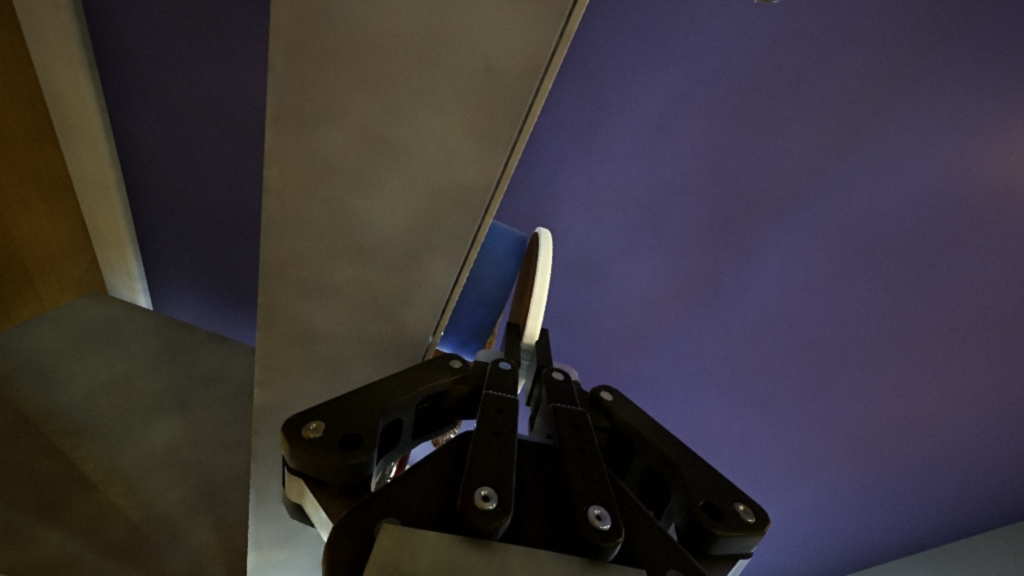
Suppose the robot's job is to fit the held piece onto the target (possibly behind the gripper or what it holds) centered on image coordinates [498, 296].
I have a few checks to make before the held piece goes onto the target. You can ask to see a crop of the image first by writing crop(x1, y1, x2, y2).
crop(360, 160, 680, 480)
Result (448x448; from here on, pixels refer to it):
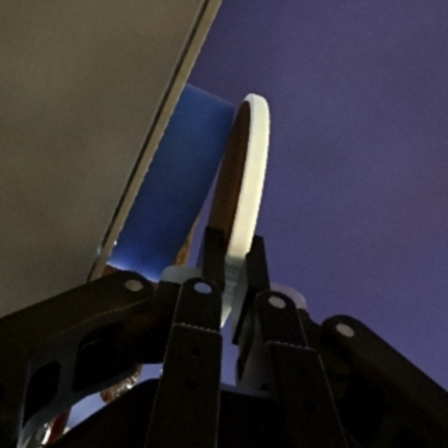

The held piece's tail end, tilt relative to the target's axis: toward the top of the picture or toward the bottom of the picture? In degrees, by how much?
Up, 11°

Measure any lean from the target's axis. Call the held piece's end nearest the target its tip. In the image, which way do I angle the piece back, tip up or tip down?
Tip up

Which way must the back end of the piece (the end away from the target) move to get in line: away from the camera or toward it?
Away from the camera

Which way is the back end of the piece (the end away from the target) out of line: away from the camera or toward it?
Toward it

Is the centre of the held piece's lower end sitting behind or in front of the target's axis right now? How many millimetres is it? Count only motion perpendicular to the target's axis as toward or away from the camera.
Hard to tell from this view: somewhere between 36 mm in front and 12 mm in front. A closer look or another angle would help.

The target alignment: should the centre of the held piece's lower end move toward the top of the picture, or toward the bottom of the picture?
Up

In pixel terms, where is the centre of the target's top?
(194, 191)

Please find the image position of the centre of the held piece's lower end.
(219, 209)

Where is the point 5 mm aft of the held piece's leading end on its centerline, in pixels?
(230, 211)

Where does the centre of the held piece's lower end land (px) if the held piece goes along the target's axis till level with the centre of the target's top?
(197, 200)
